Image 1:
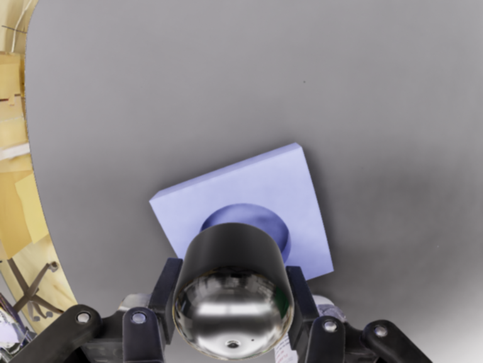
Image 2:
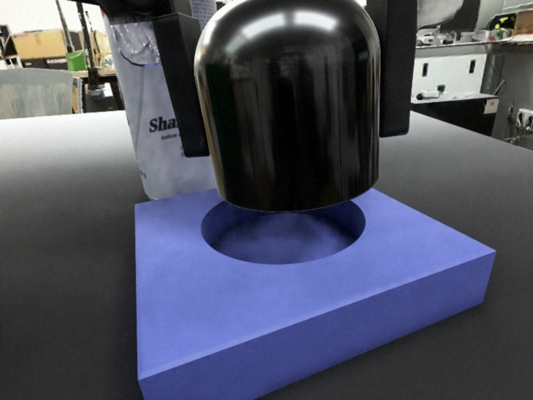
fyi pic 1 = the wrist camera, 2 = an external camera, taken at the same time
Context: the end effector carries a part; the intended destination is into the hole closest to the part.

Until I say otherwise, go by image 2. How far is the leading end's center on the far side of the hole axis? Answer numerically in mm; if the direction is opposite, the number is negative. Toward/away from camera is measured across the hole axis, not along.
+5
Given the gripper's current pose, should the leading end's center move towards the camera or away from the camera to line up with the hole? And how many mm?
5 mm towards
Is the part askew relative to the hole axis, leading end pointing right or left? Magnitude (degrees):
3° right
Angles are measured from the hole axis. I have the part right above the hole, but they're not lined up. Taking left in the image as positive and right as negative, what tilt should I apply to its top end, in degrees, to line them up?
-3°
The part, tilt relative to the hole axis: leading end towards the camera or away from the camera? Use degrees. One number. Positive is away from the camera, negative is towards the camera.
0
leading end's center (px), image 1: (233, 265)
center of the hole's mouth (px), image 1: (244, 246)
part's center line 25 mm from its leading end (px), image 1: (233, 296)
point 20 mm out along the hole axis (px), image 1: (243, 267)
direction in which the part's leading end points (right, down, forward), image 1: [-0.02, -0.29, 0.96]
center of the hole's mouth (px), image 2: (281, 216)
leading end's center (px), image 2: (295, 176)
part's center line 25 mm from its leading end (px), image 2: (288, 99)
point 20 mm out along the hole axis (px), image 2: (278, 159)
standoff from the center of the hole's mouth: 12 mm
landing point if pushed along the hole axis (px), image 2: (296, 209)
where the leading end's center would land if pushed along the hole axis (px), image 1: (234, 252)
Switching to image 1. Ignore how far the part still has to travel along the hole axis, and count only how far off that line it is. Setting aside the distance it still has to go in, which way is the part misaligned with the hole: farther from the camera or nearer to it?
Farther
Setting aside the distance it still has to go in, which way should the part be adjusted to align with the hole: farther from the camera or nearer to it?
Nearer
